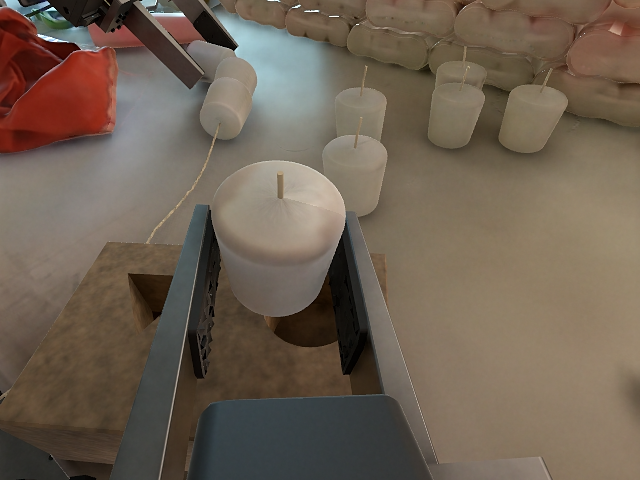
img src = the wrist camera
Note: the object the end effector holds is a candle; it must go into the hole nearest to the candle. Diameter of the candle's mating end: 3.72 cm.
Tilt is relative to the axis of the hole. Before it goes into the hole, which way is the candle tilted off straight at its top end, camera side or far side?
Camera side
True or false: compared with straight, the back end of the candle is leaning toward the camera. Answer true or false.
true
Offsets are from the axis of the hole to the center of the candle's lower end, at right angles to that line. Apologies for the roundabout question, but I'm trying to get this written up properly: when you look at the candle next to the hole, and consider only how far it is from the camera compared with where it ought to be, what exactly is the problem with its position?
It's too far from the camera
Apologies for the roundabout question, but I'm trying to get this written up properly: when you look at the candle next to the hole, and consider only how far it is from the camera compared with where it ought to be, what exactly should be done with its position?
Move it closer to the camera
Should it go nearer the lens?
Yes
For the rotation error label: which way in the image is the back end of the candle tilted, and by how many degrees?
Right, 7°
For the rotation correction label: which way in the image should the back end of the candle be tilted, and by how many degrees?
Left, 7°
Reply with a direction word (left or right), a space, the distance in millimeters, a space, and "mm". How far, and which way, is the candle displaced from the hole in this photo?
left 12 mm
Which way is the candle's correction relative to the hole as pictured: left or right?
Right
